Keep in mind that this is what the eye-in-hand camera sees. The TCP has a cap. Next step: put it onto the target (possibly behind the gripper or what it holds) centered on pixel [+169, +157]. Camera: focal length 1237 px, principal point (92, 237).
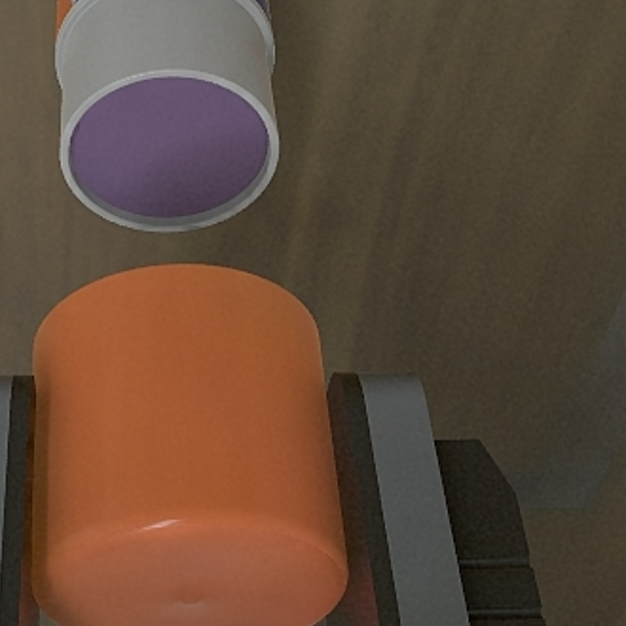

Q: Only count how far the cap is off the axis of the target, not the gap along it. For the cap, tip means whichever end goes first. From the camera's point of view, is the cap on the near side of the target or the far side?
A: The near side.
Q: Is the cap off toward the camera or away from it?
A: toward
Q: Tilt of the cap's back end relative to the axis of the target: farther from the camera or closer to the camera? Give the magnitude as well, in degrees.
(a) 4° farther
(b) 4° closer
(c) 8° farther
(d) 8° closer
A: a
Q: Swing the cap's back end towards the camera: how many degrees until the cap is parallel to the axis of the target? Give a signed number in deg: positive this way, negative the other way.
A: 4
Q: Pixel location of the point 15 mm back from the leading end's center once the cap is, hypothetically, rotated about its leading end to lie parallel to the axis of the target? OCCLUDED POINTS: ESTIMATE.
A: (182, 487)
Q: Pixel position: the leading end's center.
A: (175, 351)
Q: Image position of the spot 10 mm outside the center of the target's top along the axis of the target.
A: (172, 219)
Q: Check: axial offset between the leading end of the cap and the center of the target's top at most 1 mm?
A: No
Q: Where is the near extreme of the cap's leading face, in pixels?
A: (170, 262)
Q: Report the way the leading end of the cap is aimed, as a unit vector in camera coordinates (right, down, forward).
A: [-0.01, -0.76, 0.65]
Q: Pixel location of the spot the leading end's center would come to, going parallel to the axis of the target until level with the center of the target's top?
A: (165, 145)
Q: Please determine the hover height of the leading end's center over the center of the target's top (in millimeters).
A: 30
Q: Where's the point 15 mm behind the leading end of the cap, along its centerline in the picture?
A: (183, 492)
